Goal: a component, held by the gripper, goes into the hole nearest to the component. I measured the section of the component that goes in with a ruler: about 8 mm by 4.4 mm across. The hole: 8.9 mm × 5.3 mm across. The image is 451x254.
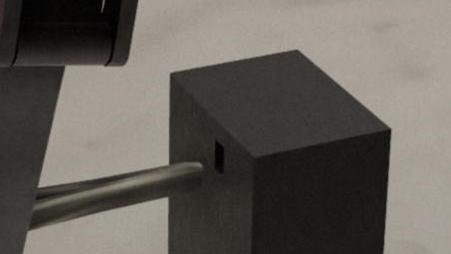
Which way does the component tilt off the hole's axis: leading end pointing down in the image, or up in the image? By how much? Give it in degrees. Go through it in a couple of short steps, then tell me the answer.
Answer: Leading end at (200, 174)
30 mm back along its center line: (95, 196)
If it were straight, that would be at (96, 196)
The difference has a component of 0.1 px down in the image
At about 3.86 px/mm, that's 0.1 / 3.86 = 0.0 mm
Its back end leans asin(0.0 / 30) = 0° that way
Answer: 0 degrees

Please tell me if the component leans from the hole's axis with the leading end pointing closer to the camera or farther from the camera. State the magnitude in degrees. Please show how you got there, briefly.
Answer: If it were straight, the component would be seen about 68° from end-on
It's seen about 69° from end-on
Its back end leans 69 - 68 = 1° farther from the camera, so its leading end points closer to the camera
Answer: Closer, 1 degree

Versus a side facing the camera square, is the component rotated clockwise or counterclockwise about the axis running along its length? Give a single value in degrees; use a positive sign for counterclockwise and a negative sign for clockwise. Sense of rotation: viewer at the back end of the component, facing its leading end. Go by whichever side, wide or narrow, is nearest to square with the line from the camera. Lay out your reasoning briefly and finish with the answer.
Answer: Across its leading end, its midline runs from (200, 184) to (201, 163)
Square to the camera, that would run from (203, 186) to (198, 161)
So it's rolled about 35° clockwise
Answer: -35

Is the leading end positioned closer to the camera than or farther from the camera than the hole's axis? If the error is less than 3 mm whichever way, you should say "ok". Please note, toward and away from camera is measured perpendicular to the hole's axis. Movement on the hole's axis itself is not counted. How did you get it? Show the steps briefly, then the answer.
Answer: Leading end at (200, 174), hole at (219, 158)
Gap along the axis ≈ 3.3 mm
Pushed straight in, it lands at (212, 171)
Its miss has a component of 9.5 px farther from the camera
Scale that way ≈ 1.44 px/mm
Offset = 9.5 / 1.44 = 6.6 mm
Answer: Farther

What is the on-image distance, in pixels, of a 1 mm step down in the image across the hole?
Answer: 3.8

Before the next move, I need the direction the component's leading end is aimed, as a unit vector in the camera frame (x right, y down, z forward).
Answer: [0.90, -0.16, 0.40]

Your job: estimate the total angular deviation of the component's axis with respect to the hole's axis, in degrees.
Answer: 1 degree
